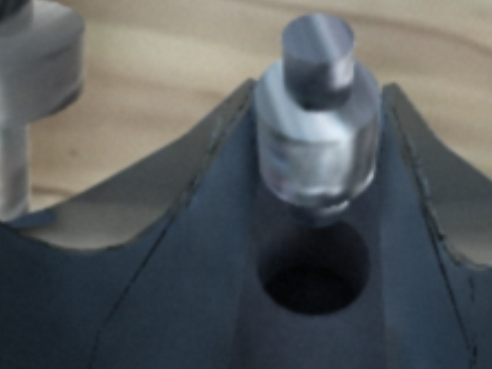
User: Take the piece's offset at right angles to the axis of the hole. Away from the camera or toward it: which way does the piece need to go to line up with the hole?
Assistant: toward
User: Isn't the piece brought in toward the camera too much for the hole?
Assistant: No
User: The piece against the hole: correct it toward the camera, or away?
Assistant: toward the camera
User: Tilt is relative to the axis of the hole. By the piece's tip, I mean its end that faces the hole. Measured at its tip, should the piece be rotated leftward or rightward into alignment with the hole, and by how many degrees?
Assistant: Leftward, 3.5°
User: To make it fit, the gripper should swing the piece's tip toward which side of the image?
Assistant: Left
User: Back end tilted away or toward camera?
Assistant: away
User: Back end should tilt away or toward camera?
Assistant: toward
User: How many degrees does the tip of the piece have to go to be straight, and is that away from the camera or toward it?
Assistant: 2.4°, away from the camera
